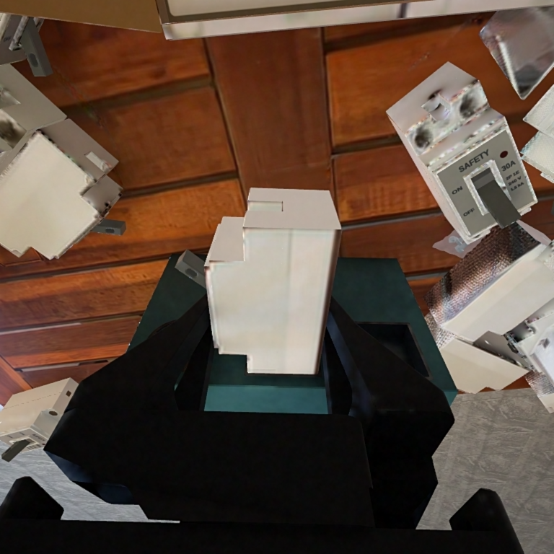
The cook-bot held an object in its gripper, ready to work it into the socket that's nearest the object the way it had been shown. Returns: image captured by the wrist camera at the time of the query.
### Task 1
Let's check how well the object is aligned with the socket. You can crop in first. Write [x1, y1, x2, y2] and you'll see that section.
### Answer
[150, 100, 470, 420]
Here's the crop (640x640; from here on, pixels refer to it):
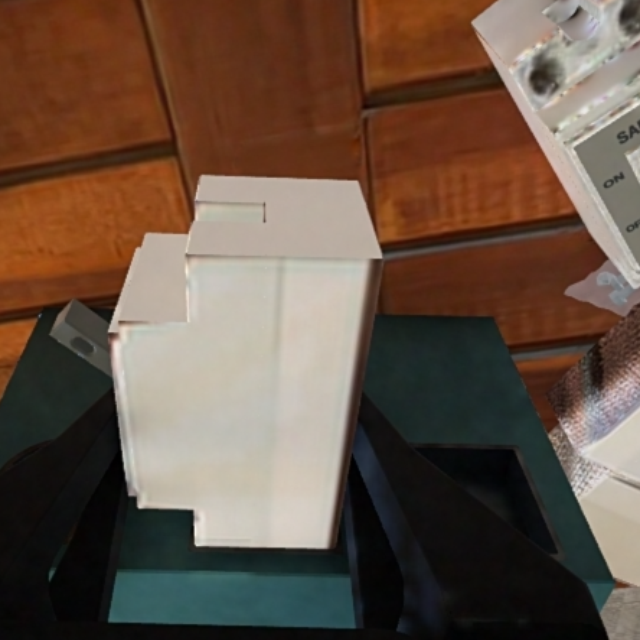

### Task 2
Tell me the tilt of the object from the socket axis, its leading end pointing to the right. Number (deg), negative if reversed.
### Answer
-1

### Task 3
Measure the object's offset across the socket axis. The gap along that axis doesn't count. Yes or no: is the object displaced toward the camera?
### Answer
Yes

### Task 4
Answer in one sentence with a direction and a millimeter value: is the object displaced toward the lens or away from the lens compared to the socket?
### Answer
It is displaced 2.5 mm toward the lens.

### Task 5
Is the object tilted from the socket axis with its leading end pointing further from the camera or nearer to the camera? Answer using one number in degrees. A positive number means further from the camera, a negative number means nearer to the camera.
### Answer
1

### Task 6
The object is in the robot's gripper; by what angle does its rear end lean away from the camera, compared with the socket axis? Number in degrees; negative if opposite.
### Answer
-1

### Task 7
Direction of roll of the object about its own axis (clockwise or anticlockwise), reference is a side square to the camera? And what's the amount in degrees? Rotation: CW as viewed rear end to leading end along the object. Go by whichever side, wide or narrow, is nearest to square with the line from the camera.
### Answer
Anticlockwise, 2°
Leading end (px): (265, 494)
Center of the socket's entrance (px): (265, 491)
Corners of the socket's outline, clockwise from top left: (206, 442), (326, 445), (336, 549), (195, 545)
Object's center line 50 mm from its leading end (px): (273, 339)
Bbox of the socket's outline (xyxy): [195, 442, 336, 549]
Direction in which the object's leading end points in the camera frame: [-0.02, 0.78, 0.63]
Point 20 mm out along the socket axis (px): (267, 436)
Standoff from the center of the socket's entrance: 1.8 mm
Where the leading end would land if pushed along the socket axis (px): (264, 498)
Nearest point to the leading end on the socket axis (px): (265, 486)
